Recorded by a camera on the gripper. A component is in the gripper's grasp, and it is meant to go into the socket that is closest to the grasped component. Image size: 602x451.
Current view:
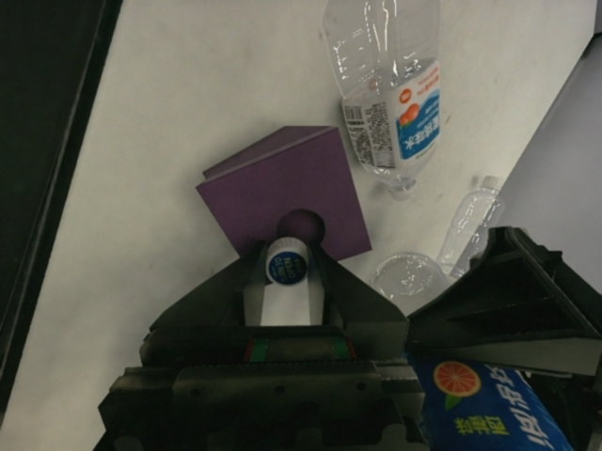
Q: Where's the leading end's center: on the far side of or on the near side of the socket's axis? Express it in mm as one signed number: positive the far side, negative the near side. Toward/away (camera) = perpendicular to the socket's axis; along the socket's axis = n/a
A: 17.2

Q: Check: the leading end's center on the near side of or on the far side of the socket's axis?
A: Far side

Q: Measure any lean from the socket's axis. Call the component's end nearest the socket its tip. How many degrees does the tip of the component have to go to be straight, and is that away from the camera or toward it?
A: 6°, toward the camera

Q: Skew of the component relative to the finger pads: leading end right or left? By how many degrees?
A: 0°
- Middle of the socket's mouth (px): x=300, y=232
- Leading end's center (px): x=288, y=256
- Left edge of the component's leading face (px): x=266, y=257
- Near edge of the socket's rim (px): x=300, y=208
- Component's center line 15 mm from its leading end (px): x=287, y=267
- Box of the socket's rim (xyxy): [275, 209, 325, 252]
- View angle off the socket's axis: 29°
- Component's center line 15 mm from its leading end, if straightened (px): x=288, y=269
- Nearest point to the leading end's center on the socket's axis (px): x=301, y=234
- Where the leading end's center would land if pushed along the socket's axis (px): x=288, y=253
